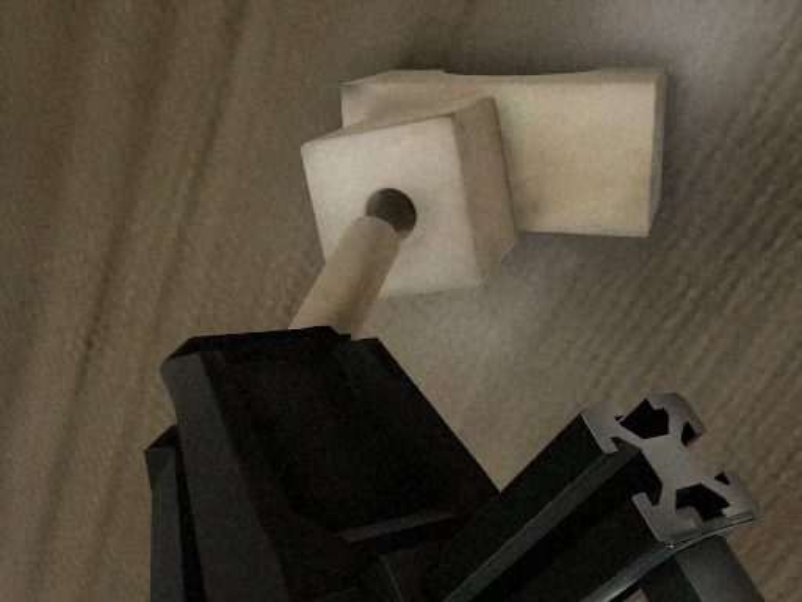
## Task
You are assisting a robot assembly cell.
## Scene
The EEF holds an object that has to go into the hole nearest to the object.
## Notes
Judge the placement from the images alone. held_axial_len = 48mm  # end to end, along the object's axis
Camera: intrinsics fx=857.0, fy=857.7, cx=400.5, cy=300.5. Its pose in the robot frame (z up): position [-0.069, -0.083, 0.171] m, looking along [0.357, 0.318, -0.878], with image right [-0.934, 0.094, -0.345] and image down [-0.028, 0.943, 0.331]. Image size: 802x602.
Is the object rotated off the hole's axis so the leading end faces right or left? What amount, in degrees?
Left, 5 degrees

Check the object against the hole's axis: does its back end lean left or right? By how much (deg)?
Right, 5 degrees

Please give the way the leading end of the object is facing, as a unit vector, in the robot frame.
[0.05, -0.29, -0.96]

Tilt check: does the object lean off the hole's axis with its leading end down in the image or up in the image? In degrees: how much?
Up, 16 degrees

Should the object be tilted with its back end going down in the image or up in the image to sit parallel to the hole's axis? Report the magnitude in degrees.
Up, 16 degrees

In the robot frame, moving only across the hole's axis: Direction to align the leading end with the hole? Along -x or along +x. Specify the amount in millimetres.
+x, 1.0 mm

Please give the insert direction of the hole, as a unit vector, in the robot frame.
[0.00, 0.00, -1.00]

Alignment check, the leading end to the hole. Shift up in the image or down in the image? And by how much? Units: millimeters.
Up, 1.2 mm

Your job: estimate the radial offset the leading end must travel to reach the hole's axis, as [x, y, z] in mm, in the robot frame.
[1.0, -1.3, 0.0]

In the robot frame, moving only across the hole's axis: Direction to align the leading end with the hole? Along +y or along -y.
-y

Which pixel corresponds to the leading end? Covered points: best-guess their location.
[373, 238]

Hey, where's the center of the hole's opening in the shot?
[389, 215]

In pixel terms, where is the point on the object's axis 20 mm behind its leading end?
[335, 311]

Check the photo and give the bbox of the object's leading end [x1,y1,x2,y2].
[346, 214, 400, 262]

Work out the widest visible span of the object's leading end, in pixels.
57 px

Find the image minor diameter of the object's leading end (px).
45 px

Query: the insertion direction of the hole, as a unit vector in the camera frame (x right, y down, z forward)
[0.35, -0.33, 0.88]

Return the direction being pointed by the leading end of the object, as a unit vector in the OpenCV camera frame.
[0.25, -0.59, 0.77]

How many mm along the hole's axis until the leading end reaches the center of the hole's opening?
10.6 mm

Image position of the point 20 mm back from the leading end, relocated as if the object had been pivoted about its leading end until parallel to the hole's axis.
[321, 276]

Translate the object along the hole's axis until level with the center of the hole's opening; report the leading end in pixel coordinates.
[395, 222]

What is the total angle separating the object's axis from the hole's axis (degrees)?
17 degrees
